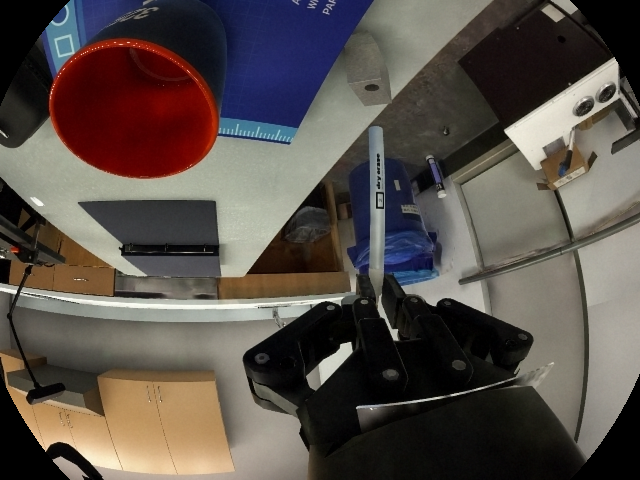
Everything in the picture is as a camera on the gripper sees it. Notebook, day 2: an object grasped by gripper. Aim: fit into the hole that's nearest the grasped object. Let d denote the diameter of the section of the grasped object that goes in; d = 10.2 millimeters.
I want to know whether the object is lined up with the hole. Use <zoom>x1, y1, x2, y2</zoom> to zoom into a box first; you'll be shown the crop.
<zoom>310, 40, 440, 170</zoom>
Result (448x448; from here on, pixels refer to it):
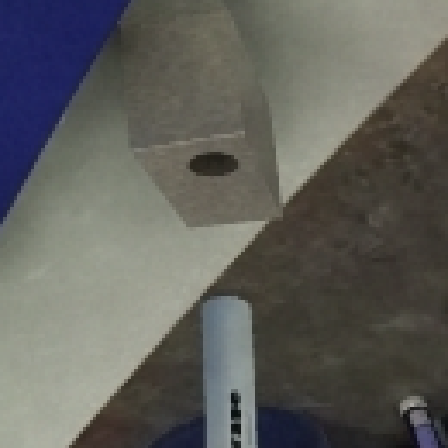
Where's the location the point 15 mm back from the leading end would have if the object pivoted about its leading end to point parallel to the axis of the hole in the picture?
[229, 372]
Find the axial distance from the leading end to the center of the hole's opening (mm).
34
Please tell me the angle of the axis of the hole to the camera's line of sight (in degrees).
61.0
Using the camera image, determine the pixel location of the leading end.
[225, 304]
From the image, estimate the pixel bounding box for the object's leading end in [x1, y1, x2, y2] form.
[201, 295, 250, 314]
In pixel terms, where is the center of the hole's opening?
[213, 164]
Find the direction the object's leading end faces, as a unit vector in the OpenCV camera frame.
[0.01, -1.00, -0.05]
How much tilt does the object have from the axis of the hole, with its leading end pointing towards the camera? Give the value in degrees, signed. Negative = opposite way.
-4.6
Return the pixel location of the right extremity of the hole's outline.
[238, 163]
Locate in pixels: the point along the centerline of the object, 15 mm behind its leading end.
[228, 370]
